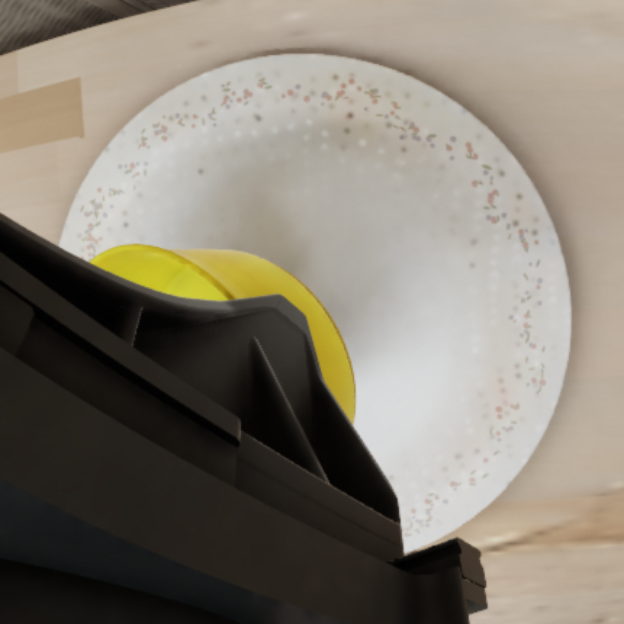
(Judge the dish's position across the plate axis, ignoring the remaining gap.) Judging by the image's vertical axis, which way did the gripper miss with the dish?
Up

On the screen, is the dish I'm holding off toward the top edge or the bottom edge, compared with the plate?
top

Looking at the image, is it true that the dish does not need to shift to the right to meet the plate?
No

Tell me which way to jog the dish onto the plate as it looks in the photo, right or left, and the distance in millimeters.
Right, 3.9 millimeters

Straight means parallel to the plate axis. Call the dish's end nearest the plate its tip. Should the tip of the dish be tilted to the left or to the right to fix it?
The tip should be tilted to the left.

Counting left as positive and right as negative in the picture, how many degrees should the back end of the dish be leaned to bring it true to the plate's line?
-22°

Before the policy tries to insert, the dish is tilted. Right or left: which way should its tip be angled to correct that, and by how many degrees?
Left, 22 degrees

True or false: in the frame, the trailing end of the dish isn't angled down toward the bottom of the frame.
False

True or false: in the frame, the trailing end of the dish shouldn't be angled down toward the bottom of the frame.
True
